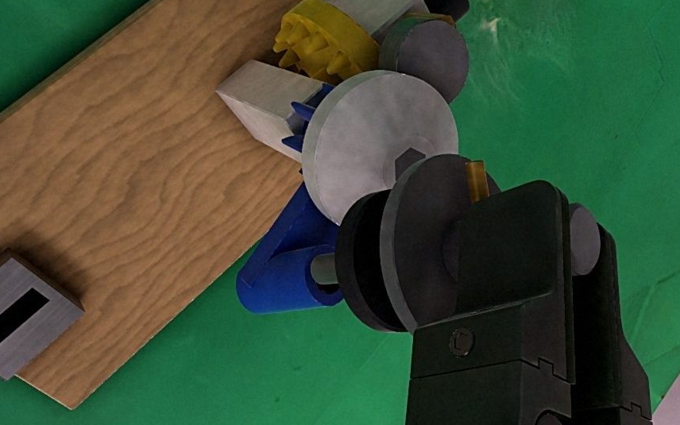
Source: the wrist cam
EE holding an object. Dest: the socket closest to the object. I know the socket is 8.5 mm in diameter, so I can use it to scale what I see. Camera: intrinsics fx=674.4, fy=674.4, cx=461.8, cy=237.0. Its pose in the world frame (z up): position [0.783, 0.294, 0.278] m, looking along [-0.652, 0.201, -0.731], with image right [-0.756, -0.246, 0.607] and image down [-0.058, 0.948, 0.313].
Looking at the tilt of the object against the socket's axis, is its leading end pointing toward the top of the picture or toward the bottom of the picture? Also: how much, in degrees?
Up, 1°
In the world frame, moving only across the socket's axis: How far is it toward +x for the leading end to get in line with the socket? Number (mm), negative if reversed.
-5.1
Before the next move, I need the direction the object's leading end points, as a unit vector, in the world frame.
[0.17, 0.42, -0.89]
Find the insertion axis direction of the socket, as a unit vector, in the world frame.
[0.20, 0.43, -0.88]
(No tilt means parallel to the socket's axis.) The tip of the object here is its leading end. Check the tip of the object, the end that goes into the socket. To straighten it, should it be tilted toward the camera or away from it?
Toward the camera
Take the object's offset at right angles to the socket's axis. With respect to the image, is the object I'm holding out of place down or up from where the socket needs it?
up
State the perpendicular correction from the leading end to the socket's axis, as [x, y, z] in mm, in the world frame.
[-5.1, 1.3, -0.6]
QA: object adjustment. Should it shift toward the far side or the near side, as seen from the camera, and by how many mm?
Far side, 5.1 mm
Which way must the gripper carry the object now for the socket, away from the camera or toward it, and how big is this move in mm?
Away from the camera, 5.1 mm.
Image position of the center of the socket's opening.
(328, 274)
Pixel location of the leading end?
(320, 269)
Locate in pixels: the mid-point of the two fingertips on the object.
(539, 217)
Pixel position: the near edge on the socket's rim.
(315, 276)
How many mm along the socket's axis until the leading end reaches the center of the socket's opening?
3.1 mm
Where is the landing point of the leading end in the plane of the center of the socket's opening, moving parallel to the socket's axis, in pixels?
(312, 270)
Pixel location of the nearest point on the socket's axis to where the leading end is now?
(335, 274)
